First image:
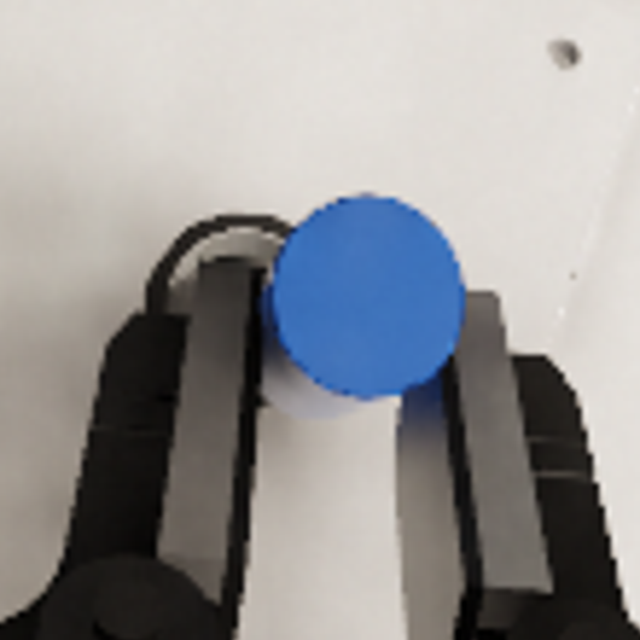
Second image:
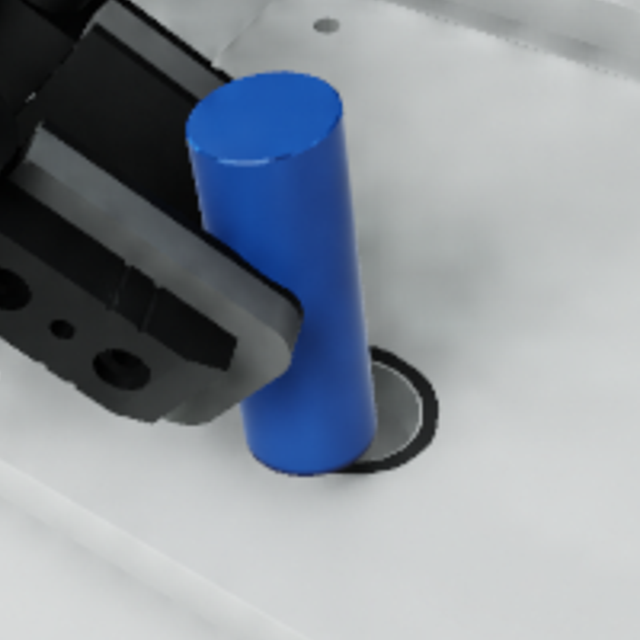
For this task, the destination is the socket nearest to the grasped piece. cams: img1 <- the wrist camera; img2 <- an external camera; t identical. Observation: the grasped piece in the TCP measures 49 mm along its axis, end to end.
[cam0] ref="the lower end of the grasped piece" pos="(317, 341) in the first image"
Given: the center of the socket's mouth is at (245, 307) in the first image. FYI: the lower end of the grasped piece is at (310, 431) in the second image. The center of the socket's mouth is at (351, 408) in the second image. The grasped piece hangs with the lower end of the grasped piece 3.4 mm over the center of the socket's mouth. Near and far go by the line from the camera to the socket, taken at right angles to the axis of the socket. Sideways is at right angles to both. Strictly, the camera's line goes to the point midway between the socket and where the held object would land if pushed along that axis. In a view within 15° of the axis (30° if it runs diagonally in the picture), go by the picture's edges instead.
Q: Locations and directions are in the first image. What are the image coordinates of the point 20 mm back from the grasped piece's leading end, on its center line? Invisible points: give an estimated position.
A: (334, 325)
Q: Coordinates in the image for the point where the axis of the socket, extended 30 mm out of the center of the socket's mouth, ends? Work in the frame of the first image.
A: (280, 221)
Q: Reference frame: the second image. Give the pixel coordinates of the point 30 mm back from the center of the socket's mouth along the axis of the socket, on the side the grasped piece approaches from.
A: (374, 243)
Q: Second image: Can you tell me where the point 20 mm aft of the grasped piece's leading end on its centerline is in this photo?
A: (292, 316)
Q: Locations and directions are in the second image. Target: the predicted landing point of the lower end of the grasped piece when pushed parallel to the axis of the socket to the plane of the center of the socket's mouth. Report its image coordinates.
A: (308, 448)
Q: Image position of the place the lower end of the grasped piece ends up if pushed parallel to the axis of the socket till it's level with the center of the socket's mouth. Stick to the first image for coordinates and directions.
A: (312, 349)
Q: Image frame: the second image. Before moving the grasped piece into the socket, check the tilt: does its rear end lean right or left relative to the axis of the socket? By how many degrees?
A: 9.7° left
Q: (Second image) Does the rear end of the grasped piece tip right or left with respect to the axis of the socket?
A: left
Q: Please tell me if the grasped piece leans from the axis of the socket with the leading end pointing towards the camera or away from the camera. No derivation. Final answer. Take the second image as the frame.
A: towards
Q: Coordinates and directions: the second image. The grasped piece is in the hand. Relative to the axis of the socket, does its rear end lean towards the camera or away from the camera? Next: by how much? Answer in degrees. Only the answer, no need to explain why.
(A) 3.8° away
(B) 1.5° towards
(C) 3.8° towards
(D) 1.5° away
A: A
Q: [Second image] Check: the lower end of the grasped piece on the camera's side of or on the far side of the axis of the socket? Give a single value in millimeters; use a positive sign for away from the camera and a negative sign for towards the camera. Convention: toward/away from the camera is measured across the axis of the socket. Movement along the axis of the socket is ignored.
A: -7.3
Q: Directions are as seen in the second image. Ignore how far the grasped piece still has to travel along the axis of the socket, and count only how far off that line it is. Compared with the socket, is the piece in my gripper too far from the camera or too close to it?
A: It's too close to the camera.
